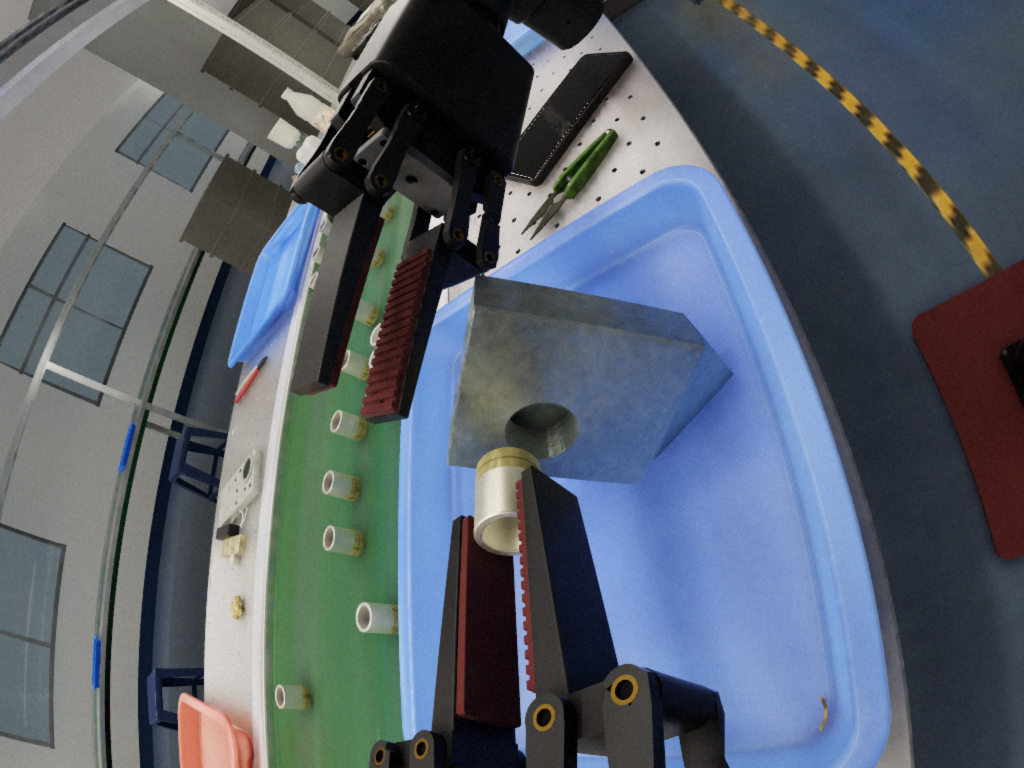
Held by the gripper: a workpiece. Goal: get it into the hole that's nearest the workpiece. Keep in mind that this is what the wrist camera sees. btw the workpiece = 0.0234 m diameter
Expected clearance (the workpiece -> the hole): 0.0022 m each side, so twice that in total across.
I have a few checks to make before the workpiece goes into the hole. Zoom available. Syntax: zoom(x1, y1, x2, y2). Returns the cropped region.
zoom(430, 330, 660, 560)
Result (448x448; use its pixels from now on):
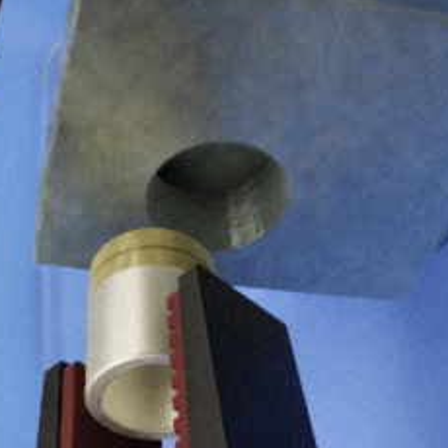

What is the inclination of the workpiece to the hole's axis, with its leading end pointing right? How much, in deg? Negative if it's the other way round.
1

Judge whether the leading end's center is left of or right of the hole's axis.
left

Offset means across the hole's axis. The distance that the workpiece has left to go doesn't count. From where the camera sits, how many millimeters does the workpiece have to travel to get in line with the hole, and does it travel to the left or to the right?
13.6 mm, to the right

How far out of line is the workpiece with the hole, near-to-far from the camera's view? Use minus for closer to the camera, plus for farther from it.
+5.4 mm

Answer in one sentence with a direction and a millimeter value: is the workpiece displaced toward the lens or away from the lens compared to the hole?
It is displaced 5.4 mm away from the lens.

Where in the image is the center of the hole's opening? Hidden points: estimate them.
x=217, y=198

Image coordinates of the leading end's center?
x=152, y=274

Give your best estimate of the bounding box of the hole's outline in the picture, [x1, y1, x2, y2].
[145, 141, 289, 251]

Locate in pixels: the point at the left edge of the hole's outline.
x=145, y=205

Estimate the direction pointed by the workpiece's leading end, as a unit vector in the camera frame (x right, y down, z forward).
[-0.03, -0.56, 0.83]

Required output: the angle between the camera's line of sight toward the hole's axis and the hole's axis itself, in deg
41

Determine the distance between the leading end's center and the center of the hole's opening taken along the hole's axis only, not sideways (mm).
13.3

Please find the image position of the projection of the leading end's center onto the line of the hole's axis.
x=224, y=246

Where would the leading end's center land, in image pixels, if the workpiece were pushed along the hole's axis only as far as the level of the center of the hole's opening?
x=149, y=226
